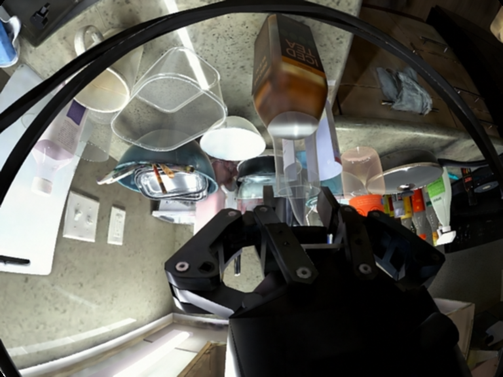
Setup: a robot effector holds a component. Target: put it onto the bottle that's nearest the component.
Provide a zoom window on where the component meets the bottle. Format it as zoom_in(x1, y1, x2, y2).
zoom_in(260, 180, 360, 280)
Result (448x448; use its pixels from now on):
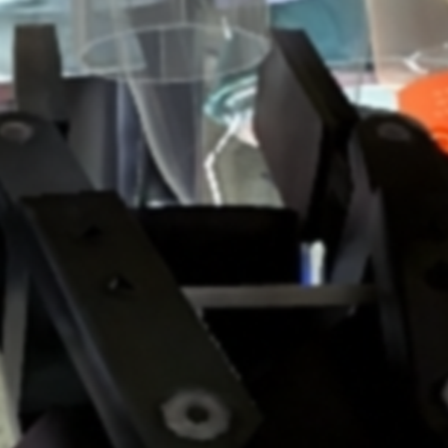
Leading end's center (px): (174, 218)
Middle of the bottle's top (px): (172, 56)
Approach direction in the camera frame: [0.01, -0.95, 0.31]
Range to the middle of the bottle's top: 16.9 cm
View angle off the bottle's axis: 73.6 deg
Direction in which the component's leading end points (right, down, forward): [0.03, -0.96, 0.28]
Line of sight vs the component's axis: 84.8 deg
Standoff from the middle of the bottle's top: 29.2 mm
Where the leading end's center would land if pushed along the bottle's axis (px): (167, 44)
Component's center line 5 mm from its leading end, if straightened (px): (175, 249)
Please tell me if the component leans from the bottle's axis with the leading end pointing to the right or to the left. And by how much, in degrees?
1.1 deg right
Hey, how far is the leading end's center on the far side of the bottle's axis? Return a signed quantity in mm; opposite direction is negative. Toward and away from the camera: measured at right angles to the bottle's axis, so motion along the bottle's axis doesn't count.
-7.4
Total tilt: 1.9 deg
